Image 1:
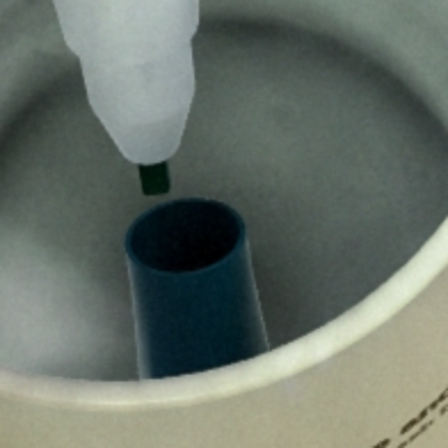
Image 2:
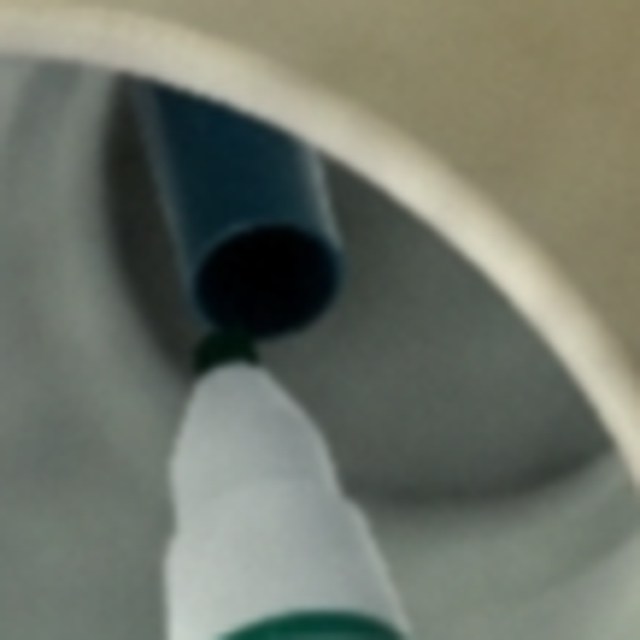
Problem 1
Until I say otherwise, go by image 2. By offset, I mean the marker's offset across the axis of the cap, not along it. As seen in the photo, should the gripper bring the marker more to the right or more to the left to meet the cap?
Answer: It should bring it more to the right.
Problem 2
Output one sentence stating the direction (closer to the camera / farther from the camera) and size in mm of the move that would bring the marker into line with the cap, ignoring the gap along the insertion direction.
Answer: Move it 5.9 mm farther from the camera.
